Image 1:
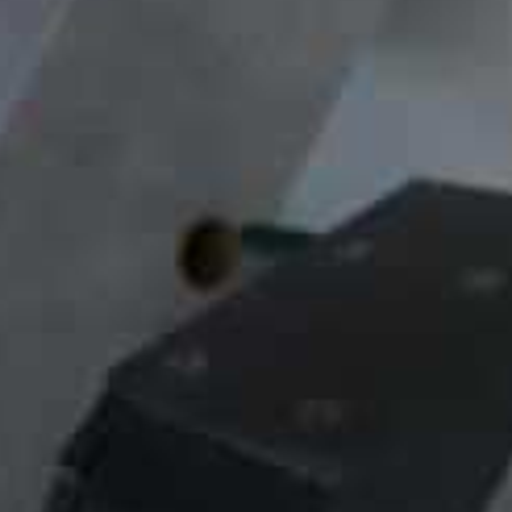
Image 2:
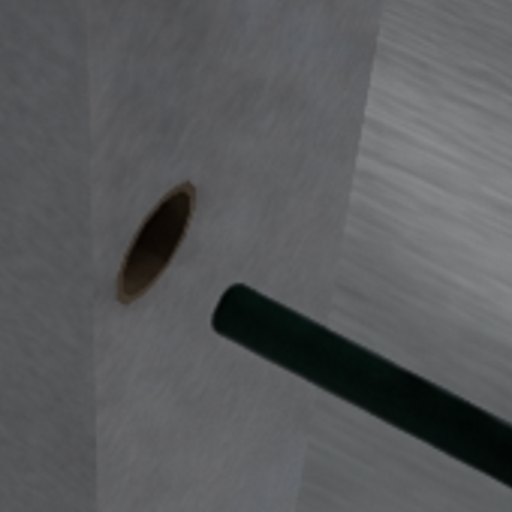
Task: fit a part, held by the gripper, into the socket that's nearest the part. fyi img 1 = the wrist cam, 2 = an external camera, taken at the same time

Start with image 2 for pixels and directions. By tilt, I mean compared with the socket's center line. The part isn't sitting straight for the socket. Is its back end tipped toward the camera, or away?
Away
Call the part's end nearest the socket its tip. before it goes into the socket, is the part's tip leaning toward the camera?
yes
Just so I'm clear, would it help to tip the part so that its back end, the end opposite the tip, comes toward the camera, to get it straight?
Yes
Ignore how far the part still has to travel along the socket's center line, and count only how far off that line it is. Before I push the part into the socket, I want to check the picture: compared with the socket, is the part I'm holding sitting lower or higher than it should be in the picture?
lower
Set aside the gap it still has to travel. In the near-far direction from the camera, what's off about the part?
It's too far from the camera.
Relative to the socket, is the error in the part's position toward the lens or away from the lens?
Away from the lens
